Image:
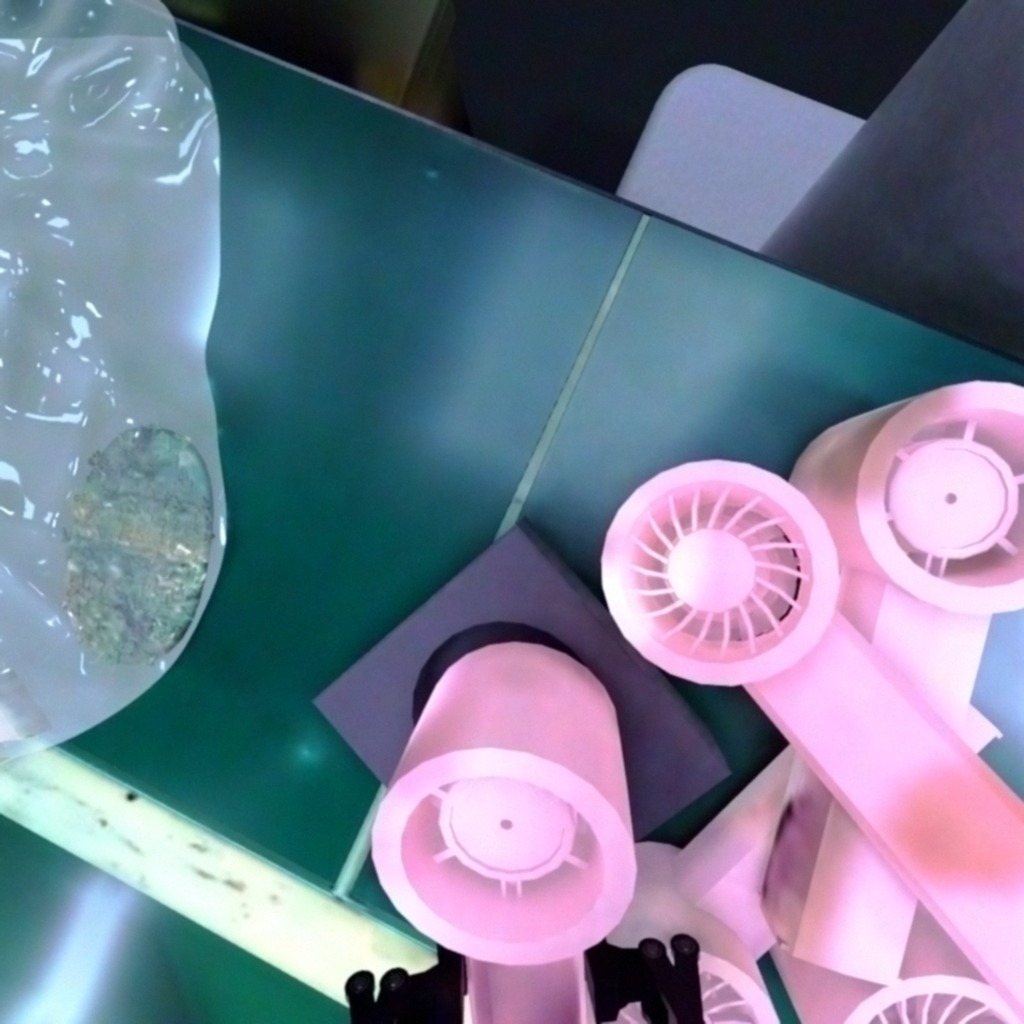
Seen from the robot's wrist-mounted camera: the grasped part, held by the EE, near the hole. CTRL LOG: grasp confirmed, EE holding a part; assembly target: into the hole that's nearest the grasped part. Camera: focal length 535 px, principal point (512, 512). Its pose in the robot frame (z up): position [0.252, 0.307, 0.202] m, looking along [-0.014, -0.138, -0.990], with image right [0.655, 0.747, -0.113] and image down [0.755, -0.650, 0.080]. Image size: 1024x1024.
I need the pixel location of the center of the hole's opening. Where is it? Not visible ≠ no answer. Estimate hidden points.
(505, 715)
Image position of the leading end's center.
(521, 728)
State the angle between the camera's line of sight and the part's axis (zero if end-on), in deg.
37°
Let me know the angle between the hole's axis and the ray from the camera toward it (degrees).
26°
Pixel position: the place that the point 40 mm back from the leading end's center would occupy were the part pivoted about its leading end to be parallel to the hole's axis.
(505, 809)
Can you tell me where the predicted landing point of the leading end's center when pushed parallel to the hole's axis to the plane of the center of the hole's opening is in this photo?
(523, 716)
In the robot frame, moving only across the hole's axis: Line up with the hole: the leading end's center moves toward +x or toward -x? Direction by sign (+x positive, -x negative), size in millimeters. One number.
-4.1
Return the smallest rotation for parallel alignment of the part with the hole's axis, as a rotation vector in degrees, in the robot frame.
[-7, -7, 0]
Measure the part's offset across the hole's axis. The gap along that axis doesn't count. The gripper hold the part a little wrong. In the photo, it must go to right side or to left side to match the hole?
Left side
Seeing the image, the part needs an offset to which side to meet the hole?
The left
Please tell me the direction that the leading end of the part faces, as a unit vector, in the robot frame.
[-0.12, 0.12, -0.99]
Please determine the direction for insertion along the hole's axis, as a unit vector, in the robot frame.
[0.00, 0.00, -1.00]
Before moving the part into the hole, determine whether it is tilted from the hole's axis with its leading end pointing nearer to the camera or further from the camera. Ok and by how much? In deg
Nearer, 10°
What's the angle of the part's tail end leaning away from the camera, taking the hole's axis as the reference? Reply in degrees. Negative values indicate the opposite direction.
10
